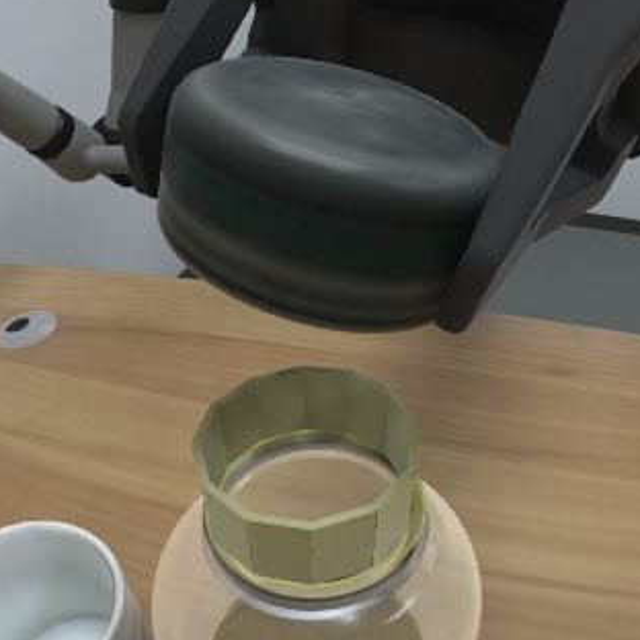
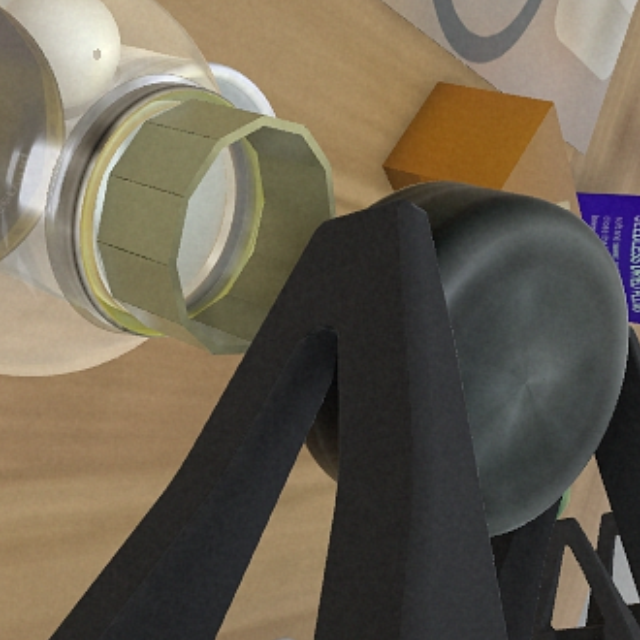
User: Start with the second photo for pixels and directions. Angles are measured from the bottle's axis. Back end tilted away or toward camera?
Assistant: toward
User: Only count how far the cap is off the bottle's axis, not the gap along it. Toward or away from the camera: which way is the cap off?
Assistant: Toward the camera
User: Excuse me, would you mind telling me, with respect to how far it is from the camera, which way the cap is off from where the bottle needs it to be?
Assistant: Too near the camera
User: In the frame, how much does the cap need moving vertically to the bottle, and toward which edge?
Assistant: 6.6 mm, toward the top edge
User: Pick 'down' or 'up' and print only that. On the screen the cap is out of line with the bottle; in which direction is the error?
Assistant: down
